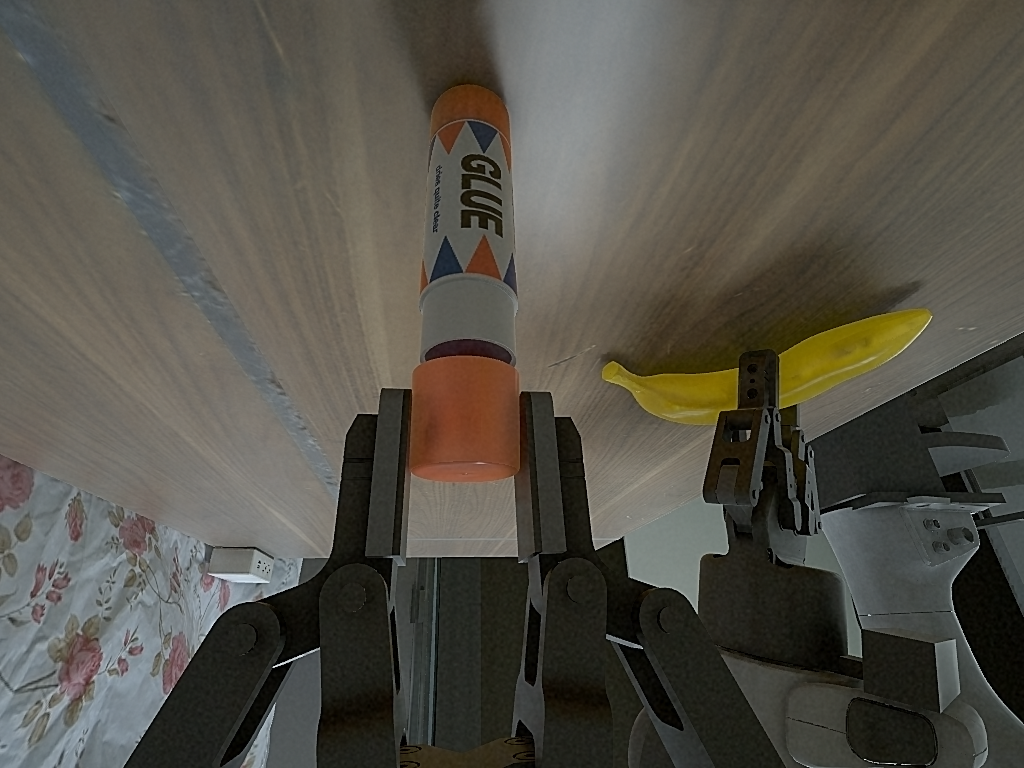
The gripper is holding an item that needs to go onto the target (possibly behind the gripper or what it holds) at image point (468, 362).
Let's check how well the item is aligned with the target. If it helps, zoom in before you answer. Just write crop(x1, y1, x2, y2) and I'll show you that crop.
crop(360, 270, 570, 480)
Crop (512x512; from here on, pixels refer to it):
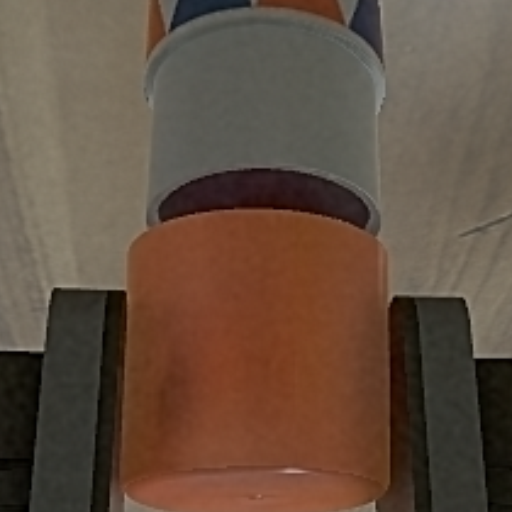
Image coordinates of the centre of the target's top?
(264, 226)
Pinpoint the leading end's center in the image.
(259, 260)
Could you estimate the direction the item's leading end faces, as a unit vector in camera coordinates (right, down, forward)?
[-0.02, -0.94, 0.35]
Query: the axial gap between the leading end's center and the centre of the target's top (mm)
3.8
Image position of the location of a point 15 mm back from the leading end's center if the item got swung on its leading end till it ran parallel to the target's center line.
(257, 394)
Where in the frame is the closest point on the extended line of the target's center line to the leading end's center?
(264, 258)
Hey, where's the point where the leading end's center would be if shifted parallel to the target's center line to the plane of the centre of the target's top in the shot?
(259, 228)
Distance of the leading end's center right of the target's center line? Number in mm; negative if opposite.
-0.5
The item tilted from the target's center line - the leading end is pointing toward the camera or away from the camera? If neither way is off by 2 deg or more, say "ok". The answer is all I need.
toward
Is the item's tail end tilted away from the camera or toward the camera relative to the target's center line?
away
